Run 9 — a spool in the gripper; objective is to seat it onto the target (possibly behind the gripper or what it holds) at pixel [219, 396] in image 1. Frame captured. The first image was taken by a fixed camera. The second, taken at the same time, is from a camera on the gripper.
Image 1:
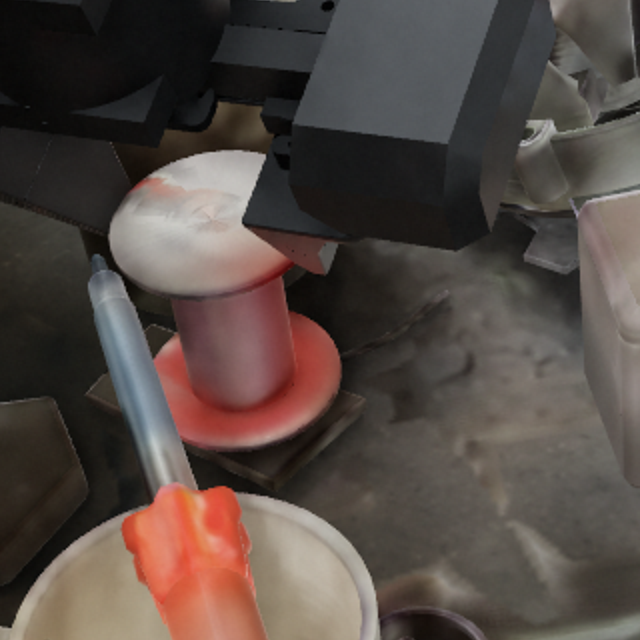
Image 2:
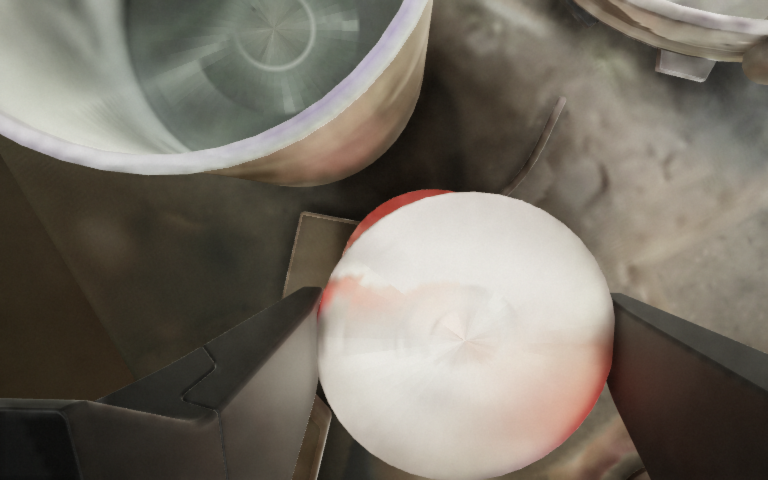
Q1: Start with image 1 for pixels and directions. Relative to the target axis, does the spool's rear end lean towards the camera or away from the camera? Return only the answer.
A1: Towards
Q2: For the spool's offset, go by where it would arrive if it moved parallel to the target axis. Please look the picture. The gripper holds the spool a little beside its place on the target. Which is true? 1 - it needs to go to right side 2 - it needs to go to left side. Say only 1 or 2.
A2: 2
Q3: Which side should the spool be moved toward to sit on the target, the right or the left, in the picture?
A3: left
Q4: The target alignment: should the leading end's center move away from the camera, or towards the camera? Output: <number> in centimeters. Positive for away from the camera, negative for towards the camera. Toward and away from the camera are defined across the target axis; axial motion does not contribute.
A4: 0.08
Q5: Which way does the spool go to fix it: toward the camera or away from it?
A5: Away from the camera, 0.8 mm.
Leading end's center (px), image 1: [243, 380]
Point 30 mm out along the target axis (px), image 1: [203, 325]
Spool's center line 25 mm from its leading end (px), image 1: [231, 322]
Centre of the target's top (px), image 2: [406, 287]
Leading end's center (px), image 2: [429, 279]
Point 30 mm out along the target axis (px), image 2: [408, 306]
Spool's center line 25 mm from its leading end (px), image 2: [438, 296]
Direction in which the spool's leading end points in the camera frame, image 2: [0.00, -0.10, 0.99]
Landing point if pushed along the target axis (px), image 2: [428, 277]
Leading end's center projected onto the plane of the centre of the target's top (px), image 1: [246, 392]
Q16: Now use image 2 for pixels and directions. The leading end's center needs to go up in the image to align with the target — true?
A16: No
